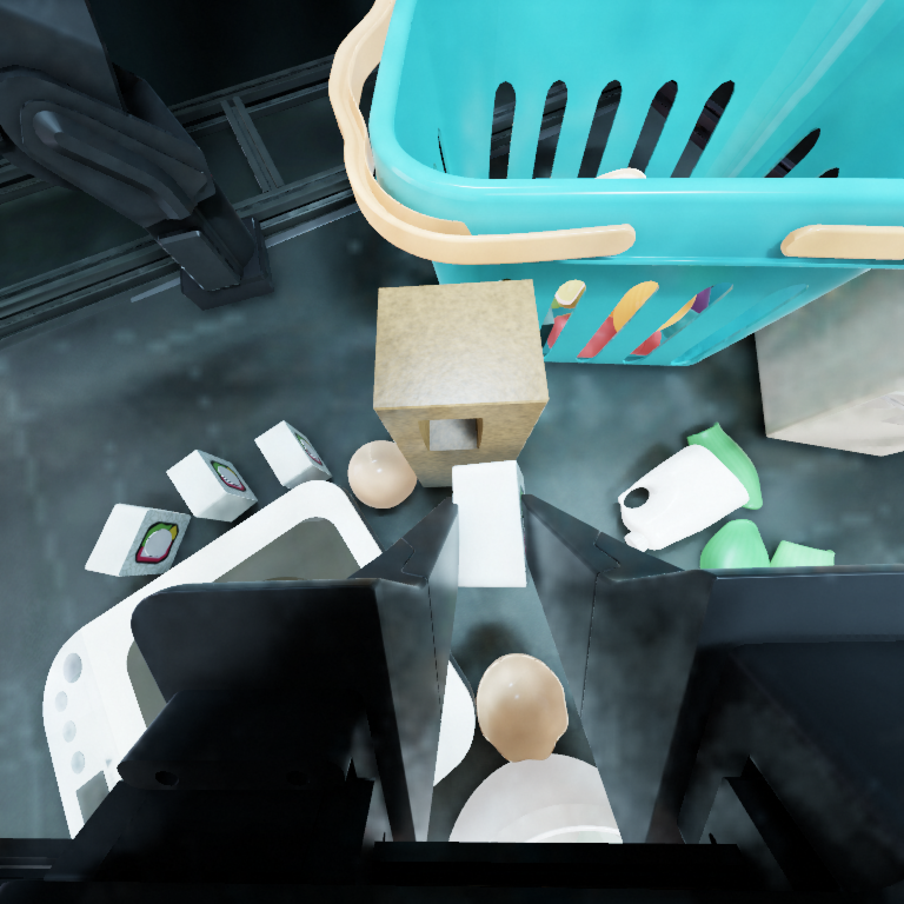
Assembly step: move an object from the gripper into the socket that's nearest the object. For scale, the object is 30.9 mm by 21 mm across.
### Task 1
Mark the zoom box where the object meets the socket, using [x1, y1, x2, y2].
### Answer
[360, 370, 680, 690]
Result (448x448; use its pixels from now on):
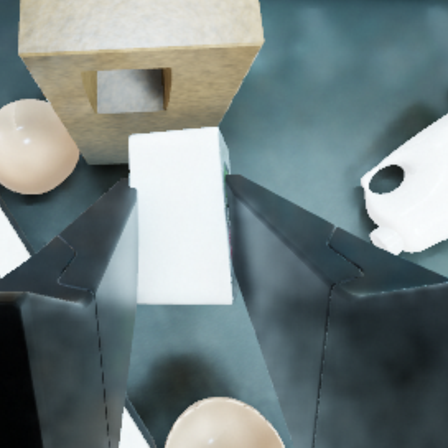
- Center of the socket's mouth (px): [128, 93]
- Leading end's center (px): [183, 142]
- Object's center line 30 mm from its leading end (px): [191, 267]
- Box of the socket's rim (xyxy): [78, 67, 173, 113]
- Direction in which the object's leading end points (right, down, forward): [-0.03, -0.97, 0.26]
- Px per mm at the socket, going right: 3.7
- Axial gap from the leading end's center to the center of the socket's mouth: 14.8 mm
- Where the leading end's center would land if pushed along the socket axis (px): [179, 87]
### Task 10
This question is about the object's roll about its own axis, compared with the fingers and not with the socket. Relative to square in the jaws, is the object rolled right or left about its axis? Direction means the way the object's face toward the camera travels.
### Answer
Left
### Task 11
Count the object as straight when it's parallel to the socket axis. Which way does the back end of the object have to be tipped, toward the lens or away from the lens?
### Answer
Toward the lens
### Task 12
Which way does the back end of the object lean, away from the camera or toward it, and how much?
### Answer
Away from the camera, 3 degrees.
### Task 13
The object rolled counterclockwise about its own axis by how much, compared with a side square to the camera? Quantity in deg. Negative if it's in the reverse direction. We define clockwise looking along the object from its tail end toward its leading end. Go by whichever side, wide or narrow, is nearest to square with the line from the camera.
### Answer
9
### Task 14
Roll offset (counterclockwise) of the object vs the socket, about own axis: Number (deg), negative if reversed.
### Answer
14
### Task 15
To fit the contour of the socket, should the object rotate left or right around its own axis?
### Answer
Right
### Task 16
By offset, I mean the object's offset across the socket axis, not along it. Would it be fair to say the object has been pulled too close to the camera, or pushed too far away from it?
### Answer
pulled
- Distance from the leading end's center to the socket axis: 13.8 mm
